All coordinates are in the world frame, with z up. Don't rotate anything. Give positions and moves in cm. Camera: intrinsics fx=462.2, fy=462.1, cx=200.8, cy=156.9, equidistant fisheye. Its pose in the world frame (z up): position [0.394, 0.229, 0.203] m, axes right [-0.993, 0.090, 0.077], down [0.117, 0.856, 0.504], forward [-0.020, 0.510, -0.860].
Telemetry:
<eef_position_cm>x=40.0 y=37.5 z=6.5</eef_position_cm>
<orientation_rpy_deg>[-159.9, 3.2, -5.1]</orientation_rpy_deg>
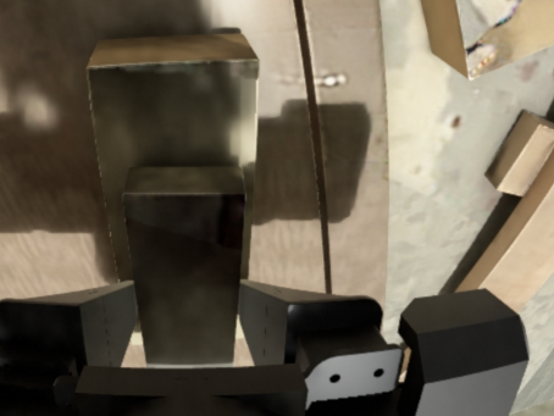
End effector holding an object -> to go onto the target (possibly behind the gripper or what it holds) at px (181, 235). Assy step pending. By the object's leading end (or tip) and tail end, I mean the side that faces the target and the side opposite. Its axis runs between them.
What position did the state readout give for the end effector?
x=40.0 y=37.5 z=6.5
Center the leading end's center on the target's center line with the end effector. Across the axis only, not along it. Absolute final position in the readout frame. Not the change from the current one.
x=40.1 y=35.6 z=6.5
